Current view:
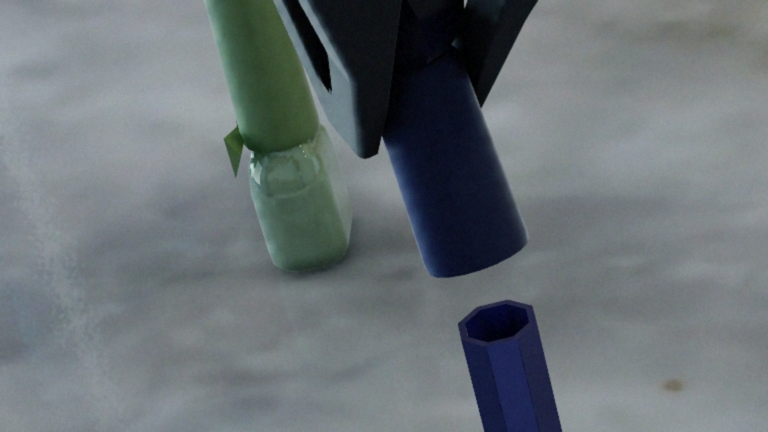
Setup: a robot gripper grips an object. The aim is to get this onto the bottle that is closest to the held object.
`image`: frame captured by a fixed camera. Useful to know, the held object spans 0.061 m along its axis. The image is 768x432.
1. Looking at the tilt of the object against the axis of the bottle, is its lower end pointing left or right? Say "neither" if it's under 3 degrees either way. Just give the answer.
right

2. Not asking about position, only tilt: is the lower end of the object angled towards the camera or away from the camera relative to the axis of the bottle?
towards
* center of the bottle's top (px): (496, 322)
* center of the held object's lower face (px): (477, 254)
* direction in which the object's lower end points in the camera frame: [0.33, 0.91, 0.26]
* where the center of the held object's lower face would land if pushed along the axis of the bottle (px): (495, 321)
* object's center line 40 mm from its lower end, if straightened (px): (430, 72)
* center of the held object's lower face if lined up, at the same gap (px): (479, 255)
